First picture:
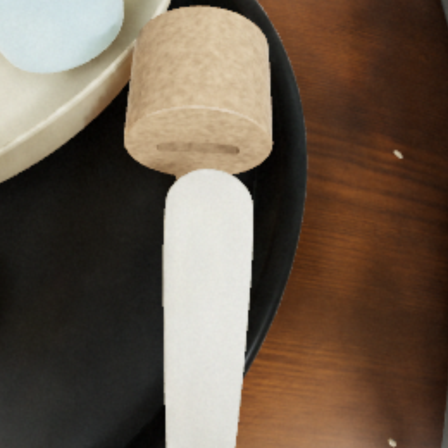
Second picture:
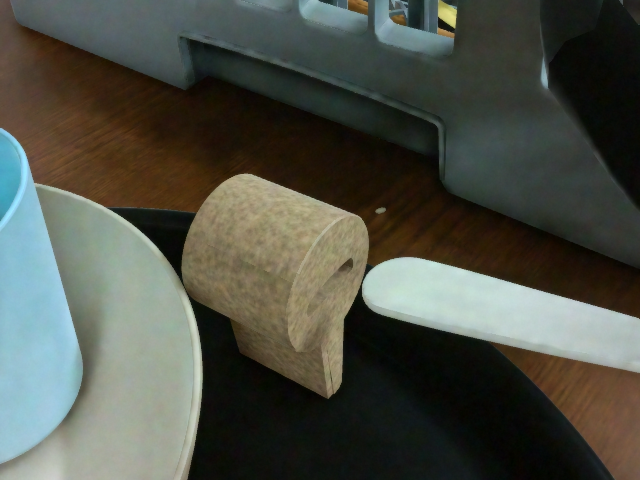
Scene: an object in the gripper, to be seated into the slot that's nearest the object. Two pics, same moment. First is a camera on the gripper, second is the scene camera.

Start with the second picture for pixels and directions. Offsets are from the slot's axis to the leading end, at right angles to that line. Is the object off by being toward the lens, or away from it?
Toward the lens, 2.5 mm.

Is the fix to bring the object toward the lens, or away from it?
Away from the lens, 2.5 mm.

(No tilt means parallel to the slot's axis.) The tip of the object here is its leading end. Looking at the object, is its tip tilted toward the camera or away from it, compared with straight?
away

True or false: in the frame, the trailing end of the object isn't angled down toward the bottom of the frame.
True

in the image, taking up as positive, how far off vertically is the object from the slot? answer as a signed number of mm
+6.6 mm

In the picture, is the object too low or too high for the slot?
It's too high in the picture.
